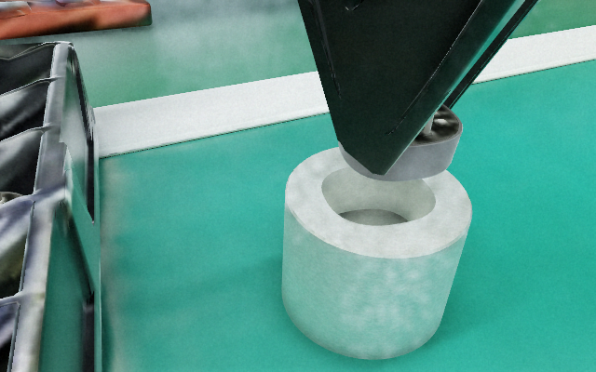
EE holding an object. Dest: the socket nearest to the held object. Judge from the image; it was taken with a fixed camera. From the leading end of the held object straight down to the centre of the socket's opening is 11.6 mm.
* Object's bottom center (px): [393, 154]
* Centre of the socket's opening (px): [378, 192]
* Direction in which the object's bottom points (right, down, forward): [-0.05, 0.80, 0.59]
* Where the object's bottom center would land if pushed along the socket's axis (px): [386, 192]
